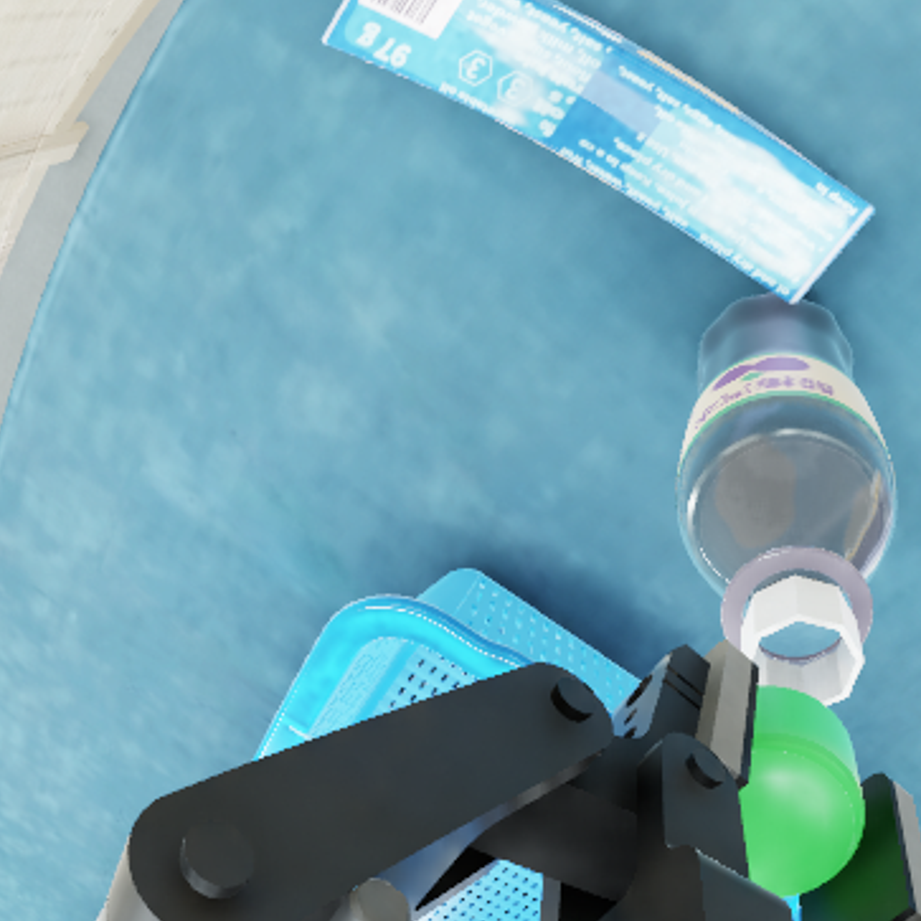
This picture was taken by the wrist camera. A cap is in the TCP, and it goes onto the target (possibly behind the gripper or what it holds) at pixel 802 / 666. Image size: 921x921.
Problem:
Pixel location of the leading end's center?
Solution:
(766, 766)

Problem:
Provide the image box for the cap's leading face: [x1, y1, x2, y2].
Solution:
[677, 685, 853, 839]

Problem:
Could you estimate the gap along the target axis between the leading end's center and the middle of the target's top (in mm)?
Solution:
34.7

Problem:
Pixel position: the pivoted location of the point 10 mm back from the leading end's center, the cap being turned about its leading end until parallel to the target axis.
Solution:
(767, 806)

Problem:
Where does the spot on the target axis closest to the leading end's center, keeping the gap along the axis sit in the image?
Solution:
(813, 779)

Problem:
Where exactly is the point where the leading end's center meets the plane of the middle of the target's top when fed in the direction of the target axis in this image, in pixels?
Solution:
(761, 653)

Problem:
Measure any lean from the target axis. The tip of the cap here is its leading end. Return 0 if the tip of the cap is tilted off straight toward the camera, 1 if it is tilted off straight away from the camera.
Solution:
1

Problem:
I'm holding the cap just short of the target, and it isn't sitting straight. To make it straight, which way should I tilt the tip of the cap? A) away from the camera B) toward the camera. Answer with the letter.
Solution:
B

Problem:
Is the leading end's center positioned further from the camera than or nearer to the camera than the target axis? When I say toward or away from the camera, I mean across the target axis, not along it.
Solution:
Nearer

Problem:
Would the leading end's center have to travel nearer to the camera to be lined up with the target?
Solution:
No
